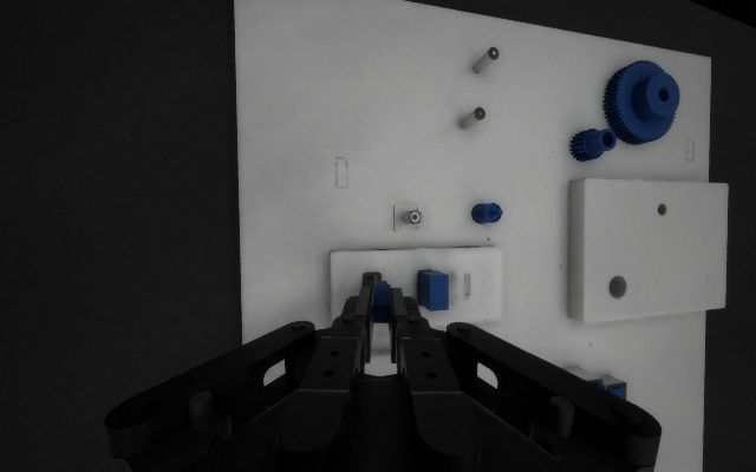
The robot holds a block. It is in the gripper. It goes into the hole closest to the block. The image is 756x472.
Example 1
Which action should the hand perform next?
Swing the block's tail end 14° right and 8° up in the image, pivoting on its leading end. Move the block 5 mm left and 2 mm up in the image. Then push it straight in.
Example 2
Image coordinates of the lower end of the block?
[381, 294]
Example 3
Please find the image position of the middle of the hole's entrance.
[372, 291]
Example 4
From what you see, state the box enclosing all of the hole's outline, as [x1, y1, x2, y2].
[366, 275, 378, 307]
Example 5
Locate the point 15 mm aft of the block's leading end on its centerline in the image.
[381, 304]
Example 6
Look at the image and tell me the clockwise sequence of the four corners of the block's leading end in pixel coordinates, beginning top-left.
[376, 280], [387, 280], [386, 309], [375, 308]
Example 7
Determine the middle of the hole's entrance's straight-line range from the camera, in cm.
17.8 cm
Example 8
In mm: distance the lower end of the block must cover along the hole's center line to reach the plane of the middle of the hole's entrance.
3 mm
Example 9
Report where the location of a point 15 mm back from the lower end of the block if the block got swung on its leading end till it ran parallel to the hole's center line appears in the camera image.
[387, 301]
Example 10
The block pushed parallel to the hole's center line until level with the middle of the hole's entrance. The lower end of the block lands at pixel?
[379, 293]
